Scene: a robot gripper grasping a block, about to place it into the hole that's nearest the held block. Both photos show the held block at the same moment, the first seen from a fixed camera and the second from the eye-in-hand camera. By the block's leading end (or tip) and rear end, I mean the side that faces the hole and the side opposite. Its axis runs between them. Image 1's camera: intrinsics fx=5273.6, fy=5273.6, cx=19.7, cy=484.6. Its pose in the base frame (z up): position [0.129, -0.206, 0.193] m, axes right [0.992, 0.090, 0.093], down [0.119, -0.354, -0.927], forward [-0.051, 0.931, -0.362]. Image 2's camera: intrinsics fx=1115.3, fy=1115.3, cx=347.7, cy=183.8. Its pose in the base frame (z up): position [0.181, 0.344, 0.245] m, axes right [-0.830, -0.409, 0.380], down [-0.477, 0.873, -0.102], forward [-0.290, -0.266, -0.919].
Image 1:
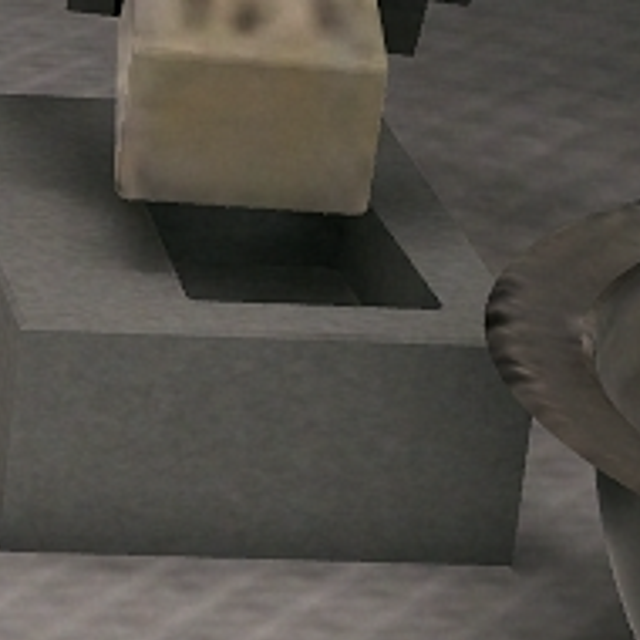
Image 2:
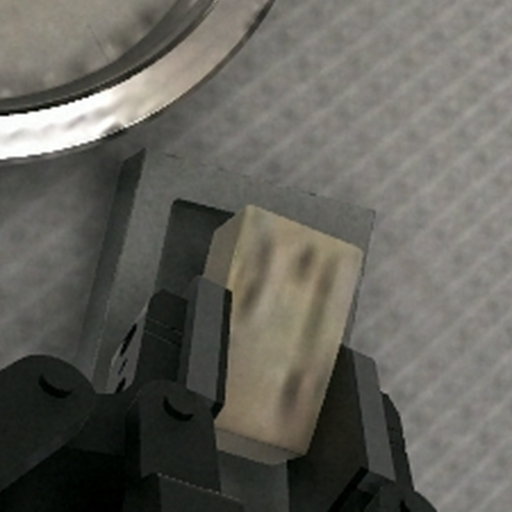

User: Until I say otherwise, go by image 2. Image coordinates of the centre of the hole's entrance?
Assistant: (211, 313)
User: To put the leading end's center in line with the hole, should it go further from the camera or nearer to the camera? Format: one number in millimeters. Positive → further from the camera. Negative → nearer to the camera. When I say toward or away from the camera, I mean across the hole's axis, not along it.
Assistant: -4.2
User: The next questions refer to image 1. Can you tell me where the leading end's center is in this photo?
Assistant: (232, 102)
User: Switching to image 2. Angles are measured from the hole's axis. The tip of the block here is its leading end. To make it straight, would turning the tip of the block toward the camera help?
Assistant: No
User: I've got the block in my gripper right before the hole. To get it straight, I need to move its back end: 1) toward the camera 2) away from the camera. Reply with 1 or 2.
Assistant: 1
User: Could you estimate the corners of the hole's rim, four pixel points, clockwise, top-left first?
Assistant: (173, 197), (292, 227), (249, 429), (124, 405)
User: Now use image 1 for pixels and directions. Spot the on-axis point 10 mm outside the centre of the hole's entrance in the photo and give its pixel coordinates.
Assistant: (286, 144)
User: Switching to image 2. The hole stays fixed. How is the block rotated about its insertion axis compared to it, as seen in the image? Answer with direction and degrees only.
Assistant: clockwise 7 degrees
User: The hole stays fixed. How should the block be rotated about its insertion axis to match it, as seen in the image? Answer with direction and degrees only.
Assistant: counterclockwise 7 degrees
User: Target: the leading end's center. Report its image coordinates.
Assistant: (246, 346)
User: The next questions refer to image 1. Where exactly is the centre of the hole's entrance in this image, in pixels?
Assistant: (275, 235)
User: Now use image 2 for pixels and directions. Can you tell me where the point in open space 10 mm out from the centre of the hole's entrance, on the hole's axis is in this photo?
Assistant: (225, 313)
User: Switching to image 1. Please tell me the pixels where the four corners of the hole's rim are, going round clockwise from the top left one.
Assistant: (116, 164), (356, 174), (445, 310), (189, 300)
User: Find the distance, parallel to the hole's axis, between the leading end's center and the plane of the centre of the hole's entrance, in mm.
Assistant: 12.5 mm
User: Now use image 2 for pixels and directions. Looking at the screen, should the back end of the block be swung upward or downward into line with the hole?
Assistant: downward
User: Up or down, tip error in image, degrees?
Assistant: Down 13°
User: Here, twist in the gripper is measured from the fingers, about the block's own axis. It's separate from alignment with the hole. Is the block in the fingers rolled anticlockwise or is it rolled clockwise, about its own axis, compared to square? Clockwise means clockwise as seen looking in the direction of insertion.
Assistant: Anticlockwise
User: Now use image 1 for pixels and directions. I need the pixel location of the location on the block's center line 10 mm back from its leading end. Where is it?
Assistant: (242, 19)
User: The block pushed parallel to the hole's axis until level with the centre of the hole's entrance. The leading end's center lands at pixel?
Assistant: (219, 216)
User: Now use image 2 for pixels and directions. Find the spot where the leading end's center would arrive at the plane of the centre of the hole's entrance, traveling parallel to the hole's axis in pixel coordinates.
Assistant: (229, 344)
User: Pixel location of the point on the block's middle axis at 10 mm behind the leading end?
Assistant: (266, 336)
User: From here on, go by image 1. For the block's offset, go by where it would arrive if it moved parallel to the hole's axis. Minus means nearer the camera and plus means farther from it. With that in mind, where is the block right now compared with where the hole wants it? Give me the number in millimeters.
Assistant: +4.1 mm
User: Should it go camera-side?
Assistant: Yes.
